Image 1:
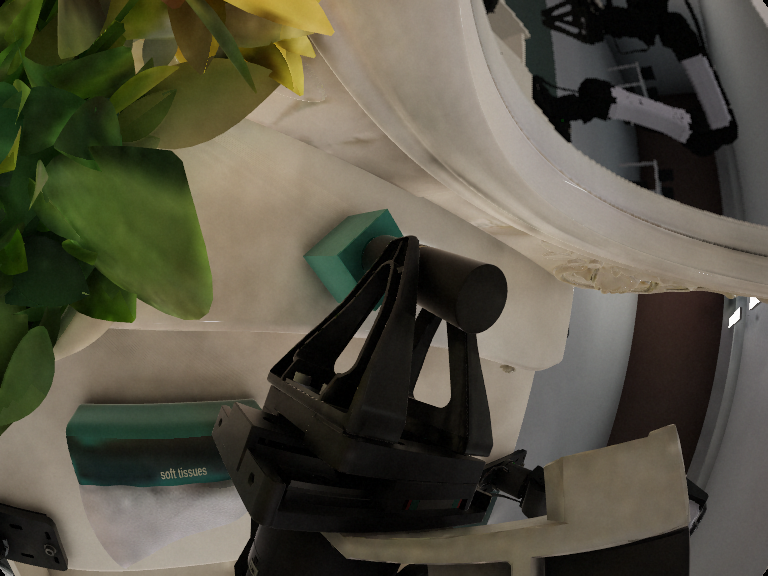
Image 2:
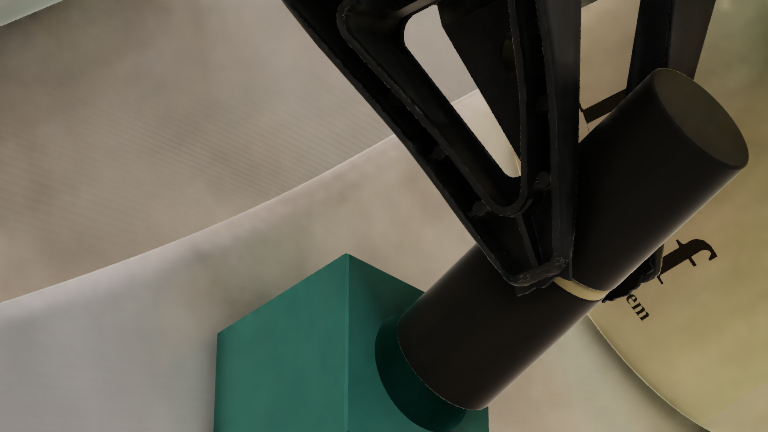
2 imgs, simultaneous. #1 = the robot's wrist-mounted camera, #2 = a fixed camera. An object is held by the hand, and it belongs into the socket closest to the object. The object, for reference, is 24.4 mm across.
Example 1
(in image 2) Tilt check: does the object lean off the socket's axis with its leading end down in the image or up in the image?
Down
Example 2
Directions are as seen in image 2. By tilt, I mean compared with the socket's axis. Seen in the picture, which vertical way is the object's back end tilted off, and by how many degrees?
Up, 12°
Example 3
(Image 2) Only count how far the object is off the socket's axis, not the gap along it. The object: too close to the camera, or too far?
Too far
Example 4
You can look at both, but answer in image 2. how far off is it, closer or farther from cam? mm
farther, 1.7 mm
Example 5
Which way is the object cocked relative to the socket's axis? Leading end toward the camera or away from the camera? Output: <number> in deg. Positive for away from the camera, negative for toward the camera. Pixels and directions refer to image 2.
-9
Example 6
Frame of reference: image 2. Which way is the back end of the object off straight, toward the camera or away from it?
Away from the camera, by 9°.
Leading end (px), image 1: [383, 258]
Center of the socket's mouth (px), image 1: [380, 259]
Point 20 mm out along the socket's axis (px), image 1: [406, 259]
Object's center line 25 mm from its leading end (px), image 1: [408, 268]
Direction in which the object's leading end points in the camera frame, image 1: [-0.45, -0.26, 0.85]
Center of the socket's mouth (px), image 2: [422, 372]
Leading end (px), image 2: [443, 361]
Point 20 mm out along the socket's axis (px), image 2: [493, 332]
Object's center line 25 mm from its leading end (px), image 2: [526, 282]
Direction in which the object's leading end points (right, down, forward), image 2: [-0.63, 0.63, 0.45]
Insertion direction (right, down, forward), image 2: [-0.67, 0.42, 0.61]
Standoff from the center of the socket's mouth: 0.0046 m
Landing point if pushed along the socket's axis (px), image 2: [427, 370]
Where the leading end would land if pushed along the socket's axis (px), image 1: [378, 258]
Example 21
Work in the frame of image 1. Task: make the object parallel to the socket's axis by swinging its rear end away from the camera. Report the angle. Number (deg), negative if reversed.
+11
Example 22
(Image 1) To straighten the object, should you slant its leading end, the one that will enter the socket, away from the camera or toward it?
toward
